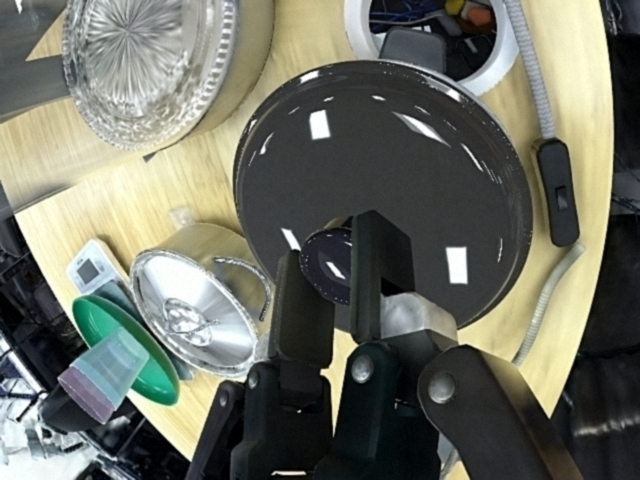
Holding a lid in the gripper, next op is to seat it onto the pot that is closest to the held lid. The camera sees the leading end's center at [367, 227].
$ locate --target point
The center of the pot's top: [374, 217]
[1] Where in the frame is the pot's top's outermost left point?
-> [239, 164]
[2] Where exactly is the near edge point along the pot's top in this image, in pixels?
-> [432, 67]
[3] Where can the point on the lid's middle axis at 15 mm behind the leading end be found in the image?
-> [354, 249]
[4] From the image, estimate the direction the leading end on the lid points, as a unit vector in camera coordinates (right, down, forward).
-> [0.40, -0.53, 0.74]
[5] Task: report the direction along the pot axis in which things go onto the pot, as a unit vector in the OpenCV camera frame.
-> [0.31, -0.48, 0.82]
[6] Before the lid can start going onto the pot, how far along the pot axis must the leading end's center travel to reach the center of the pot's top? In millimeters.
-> 9.6 mm
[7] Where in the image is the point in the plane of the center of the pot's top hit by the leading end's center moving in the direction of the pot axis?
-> [371, 216]
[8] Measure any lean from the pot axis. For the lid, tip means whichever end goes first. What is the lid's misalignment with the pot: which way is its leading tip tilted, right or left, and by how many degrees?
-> Right, 4 degrees
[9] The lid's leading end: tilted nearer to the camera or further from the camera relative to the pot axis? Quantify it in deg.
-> 6° nearer
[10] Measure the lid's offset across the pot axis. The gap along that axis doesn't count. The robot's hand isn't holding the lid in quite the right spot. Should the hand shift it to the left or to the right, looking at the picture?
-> It should shift it to the right.
